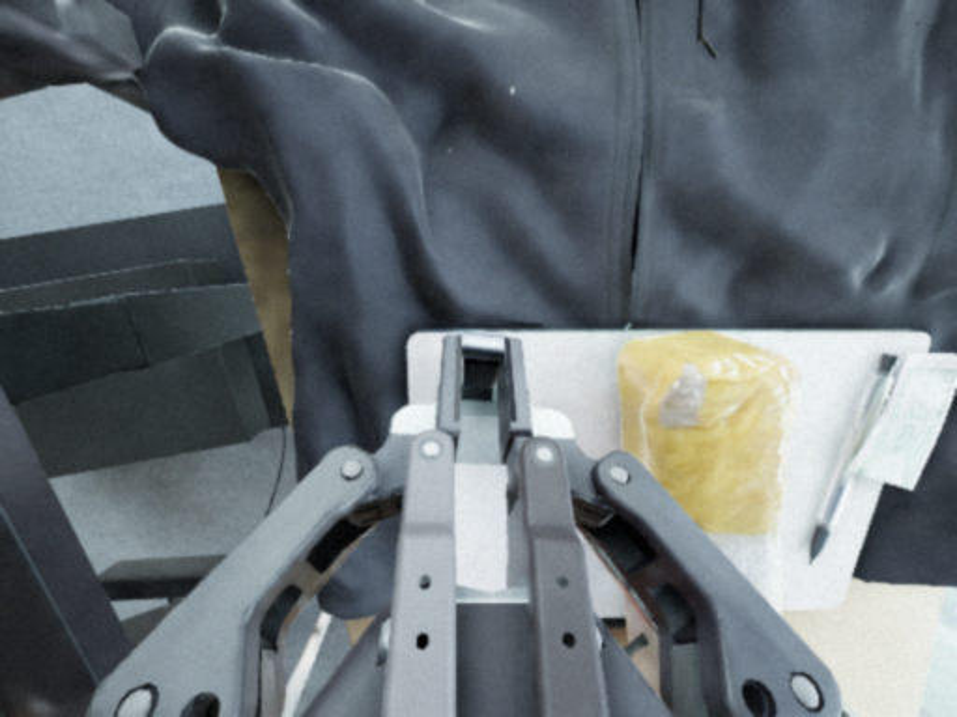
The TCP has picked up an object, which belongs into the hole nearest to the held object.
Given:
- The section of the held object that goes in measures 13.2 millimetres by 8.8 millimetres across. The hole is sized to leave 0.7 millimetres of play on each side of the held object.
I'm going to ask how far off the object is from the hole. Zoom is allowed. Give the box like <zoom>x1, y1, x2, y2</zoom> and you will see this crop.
<zoom>350, 260, 540, 450</zoom>
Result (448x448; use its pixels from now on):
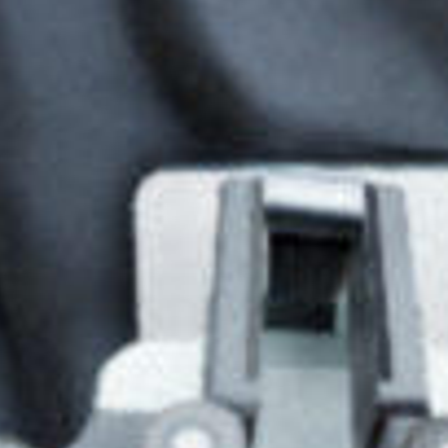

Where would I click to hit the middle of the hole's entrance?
(299, 312)

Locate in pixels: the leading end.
(305, 280)

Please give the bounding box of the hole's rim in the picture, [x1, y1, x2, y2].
[257, 292, 342, 333]

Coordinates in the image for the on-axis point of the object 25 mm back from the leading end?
(315, 190)

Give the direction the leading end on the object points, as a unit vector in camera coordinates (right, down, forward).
[-0.05, 0.55, 0.83]

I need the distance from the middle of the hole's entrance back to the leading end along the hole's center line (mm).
10.9 mm

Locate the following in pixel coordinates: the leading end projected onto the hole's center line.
(304, 262)

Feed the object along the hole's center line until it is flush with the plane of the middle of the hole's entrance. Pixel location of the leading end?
(300, 330)

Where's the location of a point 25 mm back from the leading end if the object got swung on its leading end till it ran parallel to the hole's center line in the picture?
(318, 147)

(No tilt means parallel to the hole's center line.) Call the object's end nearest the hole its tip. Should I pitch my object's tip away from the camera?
No.

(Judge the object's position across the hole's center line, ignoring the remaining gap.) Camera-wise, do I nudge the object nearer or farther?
farther

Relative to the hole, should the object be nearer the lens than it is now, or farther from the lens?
Farther

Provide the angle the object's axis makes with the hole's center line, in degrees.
22°
